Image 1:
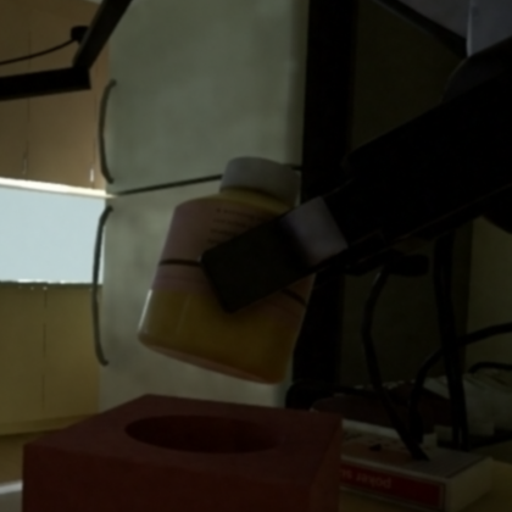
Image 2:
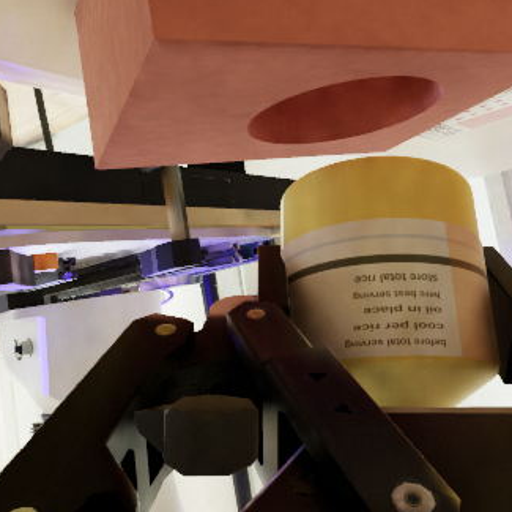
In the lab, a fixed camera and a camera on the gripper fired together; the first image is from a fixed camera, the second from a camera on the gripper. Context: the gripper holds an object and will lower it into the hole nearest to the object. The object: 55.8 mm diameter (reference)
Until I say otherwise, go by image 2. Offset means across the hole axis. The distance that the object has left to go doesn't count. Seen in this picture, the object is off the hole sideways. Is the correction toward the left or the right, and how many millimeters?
Toward the left, 4.1 mm
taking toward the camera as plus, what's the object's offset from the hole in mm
-0.9 mm
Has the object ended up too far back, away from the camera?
Yes
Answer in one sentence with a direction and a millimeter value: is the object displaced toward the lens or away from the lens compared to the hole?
It is displaced 0.9 mm away from the lens.
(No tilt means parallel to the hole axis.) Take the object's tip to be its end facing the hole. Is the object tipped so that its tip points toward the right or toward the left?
Its tip points toward the right.
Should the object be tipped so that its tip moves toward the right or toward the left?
Its tip should move toward the left.
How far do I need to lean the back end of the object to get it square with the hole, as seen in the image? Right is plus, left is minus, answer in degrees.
6°
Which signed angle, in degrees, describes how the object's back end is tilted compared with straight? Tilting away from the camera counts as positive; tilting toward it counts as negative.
-17°
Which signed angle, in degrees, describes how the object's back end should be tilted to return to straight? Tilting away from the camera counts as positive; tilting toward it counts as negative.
+17°
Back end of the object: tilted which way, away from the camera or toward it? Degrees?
Toward the camera, 17°
